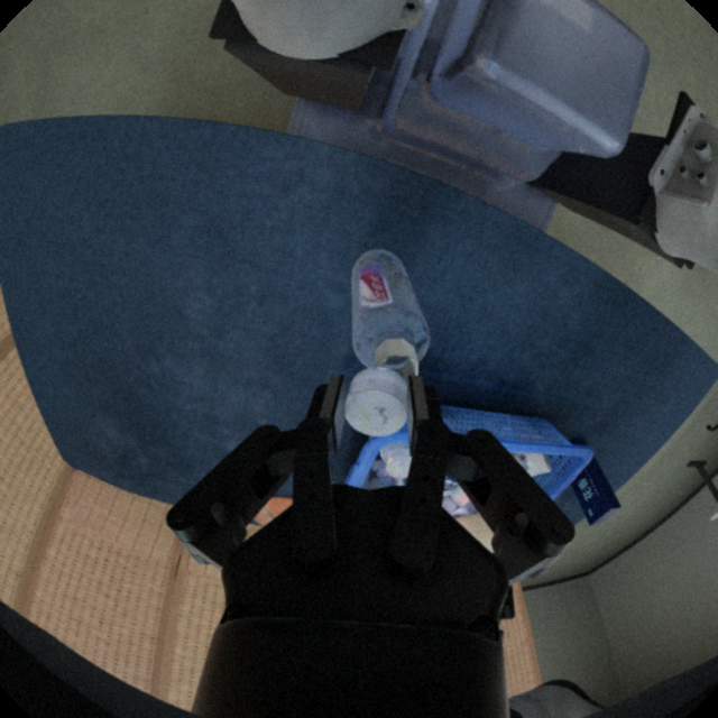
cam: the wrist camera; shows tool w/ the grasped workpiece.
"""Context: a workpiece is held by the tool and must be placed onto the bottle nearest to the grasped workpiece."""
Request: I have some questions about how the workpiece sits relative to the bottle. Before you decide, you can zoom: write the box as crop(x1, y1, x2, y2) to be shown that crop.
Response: crop(320, 330, 450, 460)
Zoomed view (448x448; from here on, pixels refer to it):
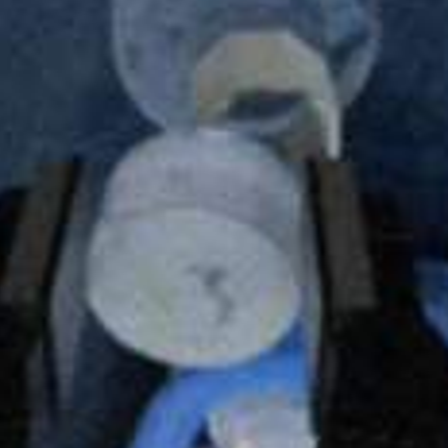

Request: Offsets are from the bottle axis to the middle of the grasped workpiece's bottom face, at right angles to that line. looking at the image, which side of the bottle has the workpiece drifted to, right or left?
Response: left

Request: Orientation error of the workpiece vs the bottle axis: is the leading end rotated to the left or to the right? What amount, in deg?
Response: right, 9.7°

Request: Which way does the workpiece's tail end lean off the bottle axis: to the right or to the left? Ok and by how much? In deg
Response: left, 9.7°

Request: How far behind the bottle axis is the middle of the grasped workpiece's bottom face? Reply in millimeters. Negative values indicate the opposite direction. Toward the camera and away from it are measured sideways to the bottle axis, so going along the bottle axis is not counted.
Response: -3.1

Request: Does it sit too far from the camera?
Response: No.

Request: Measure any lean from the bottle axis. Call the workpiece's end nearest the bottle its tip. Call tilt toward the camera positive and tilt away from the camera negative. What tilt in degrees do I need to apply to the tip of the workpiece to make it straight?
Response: +5.7°

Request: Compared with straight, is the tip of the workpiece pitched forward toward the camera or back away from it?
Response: The tip is pitched back away from the camera.
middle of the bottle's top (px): (267, 145)
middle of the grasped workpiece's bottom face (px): (205, 208)
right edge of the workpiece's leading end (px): (305, 202)
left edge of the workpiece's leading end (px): (108, 213)
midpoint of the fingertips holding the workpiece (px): (193, 231)
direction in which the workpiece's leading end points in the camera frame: [0.15, -0.52, 0.84]
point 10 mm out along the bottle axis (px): (274, 182)
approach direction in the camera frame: [-0.03, -0.59, 0.81]
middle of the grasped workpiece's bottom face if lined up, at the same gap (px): (279, 210)
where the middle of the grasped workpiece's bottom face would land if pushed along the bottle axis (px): (197, 143)
